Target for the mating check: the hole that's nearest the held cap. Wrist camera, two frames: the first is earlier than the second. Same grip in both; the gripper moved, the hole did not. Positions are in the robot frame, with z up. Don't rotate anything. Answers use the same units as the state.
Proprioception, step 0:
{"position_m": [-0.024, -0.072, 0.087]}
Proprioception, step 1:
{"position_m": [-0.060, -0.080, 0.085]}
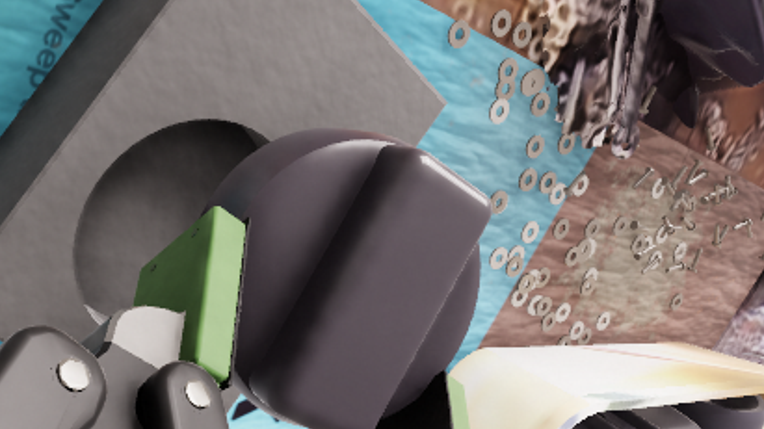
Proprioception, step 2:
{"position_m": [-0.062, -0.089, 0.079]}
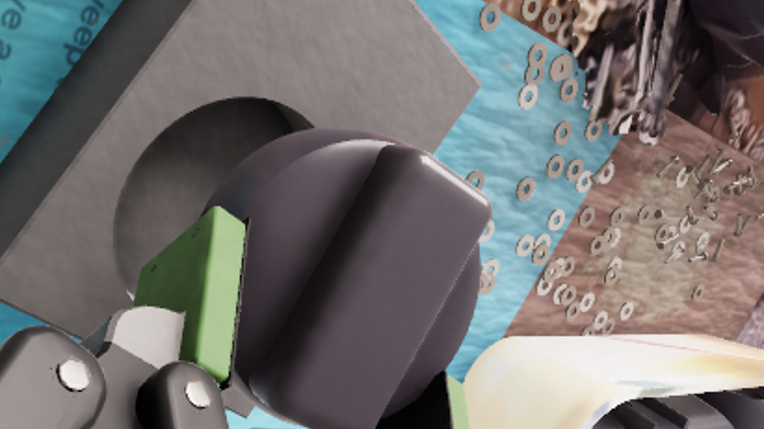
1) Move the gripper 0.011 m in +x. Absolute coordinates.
[-0.051, -0.089, 0.079]

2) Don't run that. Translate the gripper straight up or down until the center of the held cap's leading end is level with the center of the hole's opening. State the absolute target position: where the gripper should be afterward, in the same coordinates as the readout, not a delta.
[-0.062, -0.089, 0.042]

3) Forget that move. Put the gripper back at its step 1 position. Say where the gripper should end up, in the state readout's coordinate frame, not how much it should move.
[-0.060, -0.080, 0.085]
